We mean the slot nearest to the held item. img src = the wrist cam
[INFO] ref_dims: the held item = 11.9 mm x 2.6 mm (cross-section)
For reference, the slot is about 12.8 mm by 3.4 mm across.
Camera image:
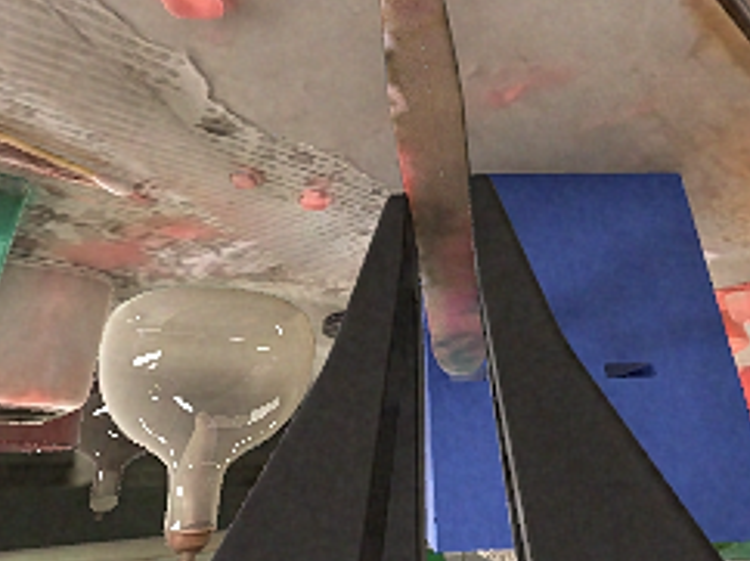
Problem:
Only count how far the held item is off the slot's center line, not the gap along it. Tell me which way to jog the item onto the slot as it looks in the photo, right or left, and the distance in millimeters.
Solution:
Right, 3.6 millimeters
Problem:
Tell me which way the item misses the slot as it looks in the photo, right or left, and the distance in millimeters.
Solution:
Left, 3.6 millimeters
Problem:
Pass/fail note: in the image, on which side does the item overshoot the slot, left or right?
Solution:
Left
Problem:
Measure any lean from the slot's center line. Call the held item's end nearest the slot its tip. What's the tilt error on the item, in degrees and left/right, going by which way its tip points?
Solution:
9.9° right
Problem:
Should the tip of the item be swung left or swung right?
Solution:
It should be swung left.
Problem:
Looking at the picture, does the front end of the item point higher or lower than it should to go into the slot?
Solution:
lower
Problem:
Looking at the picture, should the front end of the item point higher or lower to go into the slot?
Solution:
higher
